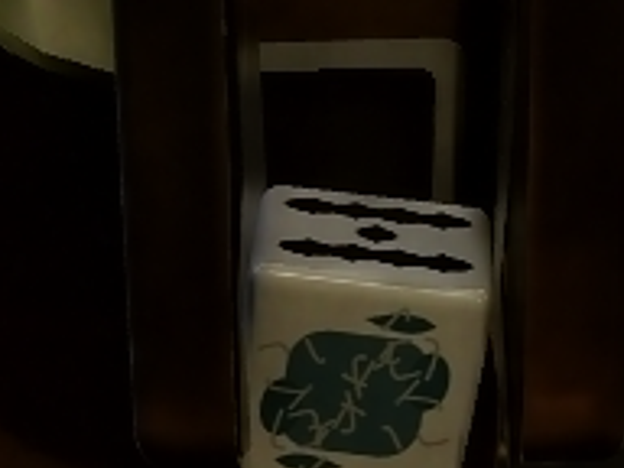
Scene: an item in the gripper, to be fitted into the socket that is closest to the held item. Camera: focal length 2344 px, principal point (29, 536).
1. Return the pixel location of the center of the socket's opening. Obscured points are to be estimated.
(309, 190)
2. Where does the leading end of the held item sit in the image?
(359, 298)
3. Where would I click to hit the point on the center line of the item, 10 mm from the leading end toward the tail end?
(357, 358)
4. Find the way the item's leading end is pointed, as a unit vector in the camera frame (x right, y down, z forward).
[0.14, -0.48, 0.86]
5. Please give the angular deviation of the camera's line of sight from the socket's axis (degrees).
21.0
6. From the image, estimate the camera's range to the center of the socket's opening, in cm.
17.4 cm
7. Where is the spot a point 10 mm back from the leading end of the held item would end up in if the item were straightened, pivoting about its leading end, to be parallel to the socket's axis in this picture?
(356, 359)
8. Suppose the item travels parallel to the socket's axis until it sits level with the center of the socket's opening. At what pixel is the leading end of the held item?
(362, 244)
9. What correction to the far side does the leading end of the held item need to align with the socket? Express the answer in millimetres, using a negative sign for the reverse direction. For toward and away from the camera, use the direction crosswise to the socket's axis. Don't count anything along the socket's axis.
-4
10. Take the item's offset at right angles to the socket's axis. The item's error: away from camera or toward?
Away from the camera.
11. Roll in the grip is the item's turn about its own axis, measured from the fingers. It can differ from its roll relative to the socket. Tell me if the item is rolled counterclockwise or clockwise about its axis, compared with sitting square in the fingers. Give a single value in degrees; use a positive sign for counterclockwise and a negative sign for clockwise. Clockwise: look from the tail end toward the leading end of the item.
-9.7
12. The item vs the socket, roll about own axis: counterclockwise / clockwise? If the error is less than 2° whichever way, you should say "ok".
Clockwise
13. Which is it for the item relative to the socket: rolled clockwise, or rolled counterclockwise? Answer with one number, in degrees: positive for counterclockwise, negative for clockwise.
-8.3
